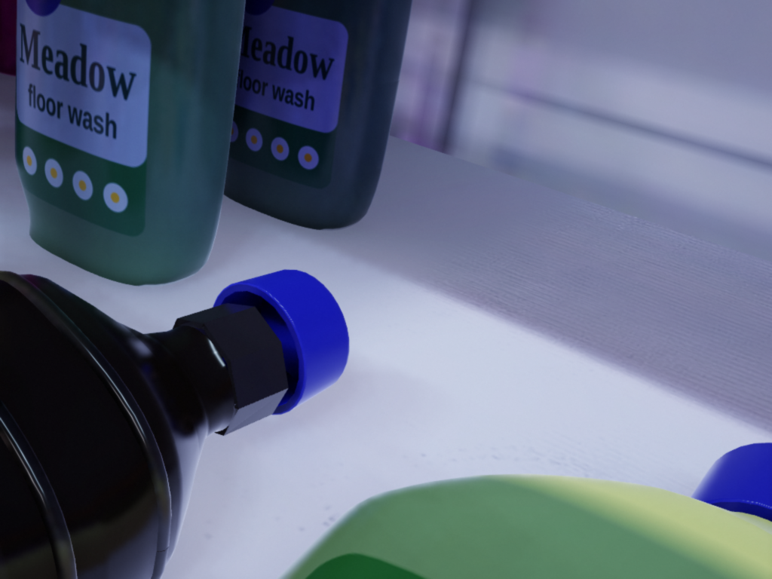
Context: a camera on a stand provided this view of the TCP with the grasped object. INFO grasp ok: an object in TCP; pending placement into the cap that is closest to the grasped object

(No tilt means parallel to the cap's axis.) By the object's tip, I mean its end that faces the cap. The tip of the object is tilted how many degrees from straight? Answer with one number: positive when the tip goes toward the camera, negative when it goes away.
+3°
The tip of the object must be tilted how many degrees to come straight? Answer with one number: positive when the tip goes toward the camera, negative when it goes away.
-3°
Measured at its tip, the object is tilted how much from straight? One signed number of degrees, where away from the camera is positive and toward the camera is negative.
-3°
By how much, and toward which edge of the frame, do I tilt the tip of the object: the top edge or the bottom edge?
3° toward the top edge
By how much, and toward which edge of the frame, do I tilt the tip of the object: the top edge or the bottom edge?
3° toward the top edge
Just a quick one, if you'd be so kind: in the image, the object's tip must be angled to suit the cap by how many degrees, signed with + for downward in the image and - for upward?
-3°
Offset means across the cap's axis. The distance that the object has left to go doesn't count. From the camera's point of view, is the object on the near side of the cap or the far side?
The near side.
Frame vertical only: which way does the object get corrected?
Toward the top
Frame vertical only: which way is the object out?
Toward the bottom
